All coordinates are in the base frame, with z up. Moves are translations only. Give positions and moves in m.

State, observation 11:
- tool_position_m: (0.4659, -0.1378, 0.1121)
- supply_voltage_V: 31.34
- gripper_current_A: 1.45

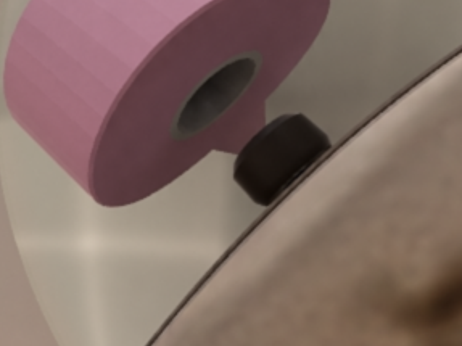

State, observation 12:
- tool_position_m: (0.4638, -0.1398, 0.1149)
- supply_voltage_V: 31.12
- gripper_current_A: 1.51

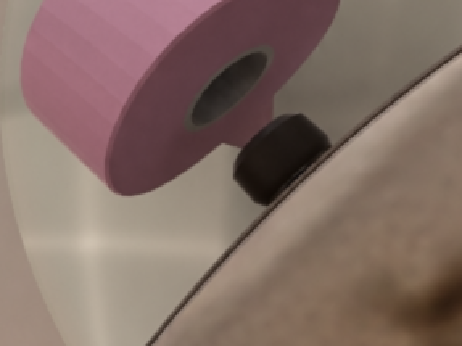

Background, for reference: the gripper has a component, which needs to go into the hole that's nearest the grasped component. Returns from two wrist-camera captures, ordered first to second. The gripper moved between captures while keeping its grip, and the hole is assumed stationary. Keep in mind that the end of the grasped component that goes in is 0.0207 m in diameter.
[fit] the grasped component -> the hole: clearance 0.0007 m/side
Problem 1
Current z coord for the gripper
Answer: 0.1149
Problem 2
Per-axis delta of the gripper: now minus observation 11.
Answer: (-0.0021, -0.0020, 0.0028)
